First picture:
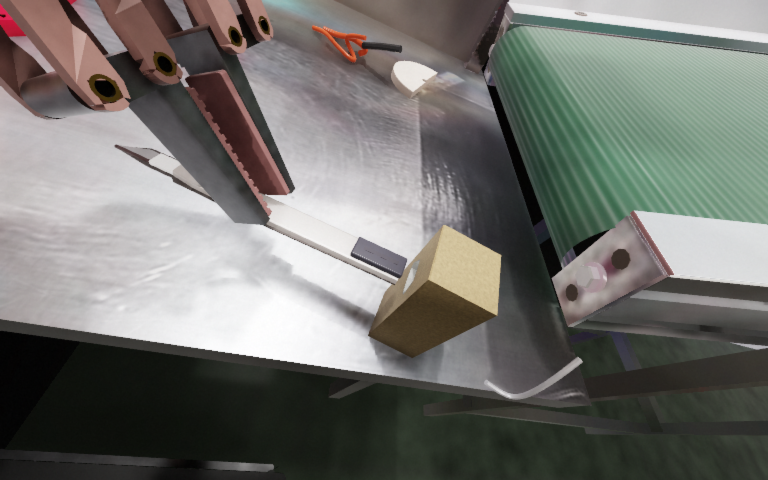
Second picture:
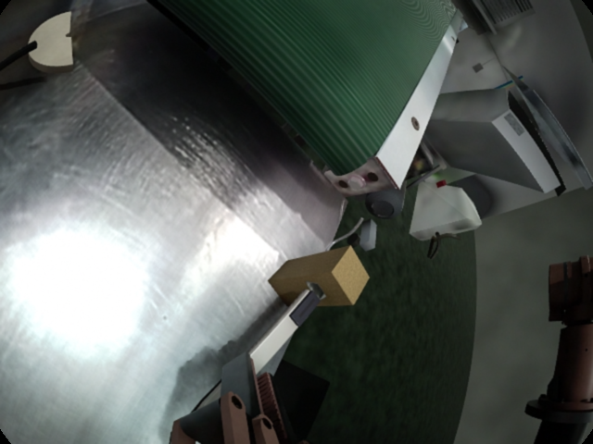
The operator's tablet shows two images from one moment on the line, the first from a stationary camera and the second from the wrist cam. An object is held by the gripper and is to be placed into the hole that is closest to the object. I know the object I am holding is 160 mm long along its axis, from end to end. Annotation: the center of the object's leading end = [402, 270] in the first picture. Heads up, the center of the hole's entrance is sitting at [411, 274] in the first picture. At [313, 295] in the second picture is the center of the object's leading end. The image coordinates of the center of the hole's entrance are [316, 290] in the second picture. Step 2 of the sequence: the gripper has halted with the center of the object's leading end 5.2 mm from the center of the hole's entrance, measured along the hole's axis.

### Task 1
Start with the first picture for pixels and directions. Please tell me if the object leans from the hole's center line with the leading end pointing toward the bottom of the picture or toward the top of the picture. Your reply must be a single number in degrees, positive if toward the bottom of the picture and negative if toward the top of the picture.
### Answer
-3

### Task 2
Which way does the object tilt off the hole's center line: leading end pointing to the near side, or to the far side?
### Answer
near side
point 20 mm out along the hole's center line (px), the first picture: [377, 257]
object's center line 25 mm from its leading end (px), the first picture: [358, 250]
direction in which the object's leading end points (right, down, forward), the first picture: [0.91, 0.42, 0.02]
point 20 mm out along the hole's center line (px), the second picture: [303, 308]
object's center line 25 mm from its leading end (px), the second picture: [294, 318]
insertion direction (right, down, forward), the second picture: [0.56, -0.51, 0.66]
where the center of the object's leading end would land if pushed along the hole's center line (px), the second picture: [316, 291]
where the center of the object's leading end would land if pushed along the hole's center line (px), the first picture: [411, 275]

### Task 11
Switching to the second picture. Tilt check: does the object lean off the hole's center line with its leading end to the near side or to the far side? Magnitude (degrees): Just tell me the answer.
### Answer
4 deg to the near side

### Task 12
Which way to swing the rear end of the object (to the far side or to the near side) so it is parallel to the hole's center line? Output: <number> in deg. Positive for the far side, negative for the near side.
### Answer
-4
